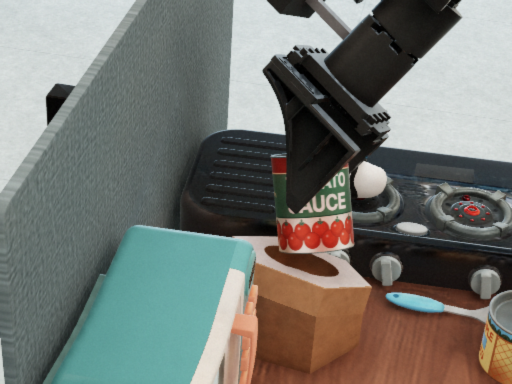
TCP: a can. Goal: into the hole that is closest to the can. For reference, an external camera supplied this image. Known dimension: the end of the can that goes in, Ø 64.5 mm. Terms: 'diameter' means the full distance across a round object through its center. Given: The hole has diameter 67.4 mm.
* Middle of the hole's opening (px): (301, 260)
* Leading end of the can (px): (316, 248)
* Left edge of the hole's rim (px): (264, 248)
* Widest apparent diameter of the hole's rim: 78 px
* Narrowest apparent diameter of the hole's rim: 20 px
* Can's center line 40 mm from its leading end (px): (312, 201)
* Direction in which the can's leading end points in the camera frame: [0.08, 0.99, 0.08]
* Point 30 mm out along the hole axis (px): (312, 228)
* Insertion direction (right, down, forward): [-0.30, 0.93, 0.21]
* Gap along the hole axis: 1.54 cm
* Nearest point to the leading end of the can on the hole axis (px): (307, 244)
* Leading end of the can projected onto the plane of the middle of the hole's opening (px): (311, 264)
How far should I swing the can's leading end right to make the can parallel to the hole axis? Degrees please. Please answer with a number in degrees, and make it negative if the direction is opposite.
-22.8
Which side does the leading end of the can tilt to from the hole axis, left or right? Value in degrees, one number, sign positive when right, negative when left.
22.8
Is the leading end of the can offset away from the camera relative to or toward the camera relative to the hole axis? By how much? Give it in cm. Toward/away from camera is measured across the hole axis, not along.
Unclear from this view: somewhere between 1.10 cm toward and 0.30 cm away. A closer look or another angle would help.
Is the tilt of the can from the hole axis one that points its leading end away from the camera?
No
